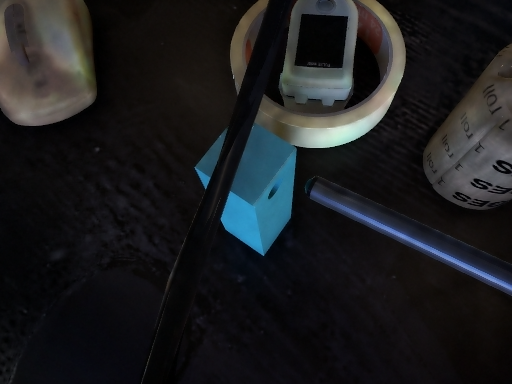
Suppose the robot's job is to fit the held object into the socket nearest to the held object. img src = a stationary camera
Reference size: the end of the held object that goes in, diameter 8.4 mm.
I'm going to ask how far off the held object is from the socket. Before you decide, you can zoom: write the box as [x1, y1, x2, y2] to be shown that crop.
[230, 100, 390, 260]
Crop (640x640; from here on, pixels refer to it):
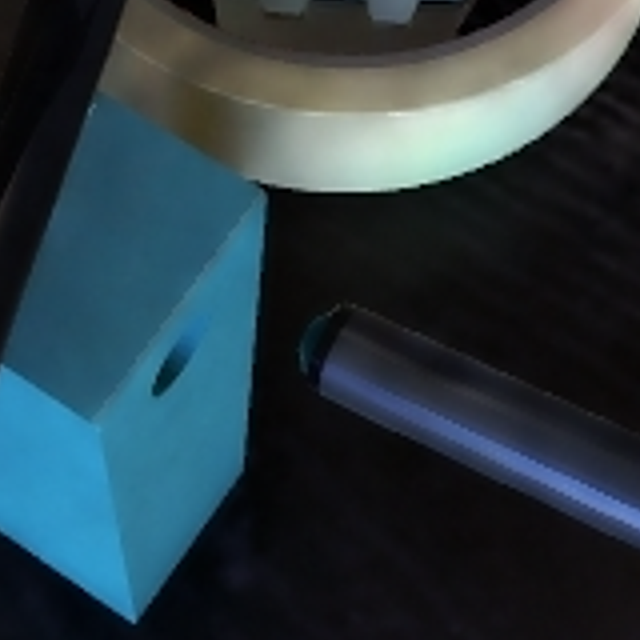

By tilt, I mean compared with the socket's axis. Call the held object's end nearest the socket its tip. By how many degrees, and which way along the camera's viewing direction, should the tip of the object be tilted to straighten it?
7° toward the camera

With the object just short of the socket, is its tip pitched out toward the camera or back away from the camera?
Back away from the camera

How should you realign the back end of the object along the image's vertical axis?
Tilt it down

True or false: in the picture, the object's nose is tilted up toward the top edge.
False

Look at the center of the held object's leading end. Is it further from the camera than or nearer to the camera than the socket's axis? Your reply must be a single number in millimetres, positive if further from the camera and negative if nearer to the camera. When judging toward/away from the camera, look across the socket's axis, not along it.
2.1

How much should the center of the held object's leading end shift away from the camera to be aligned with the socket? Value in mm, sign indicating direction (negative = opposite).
-2.1

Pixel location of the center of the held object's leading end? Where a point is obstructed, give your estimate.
(305, 334)

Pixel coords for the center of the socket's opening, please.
(181, 354)

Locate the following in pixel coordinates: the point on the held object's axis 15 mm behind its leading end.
(460, 407)

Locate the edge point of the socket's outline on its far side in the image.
(190, 358)

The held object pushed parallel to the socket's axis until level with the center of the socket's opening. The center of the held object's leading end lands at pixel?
(229, 287)
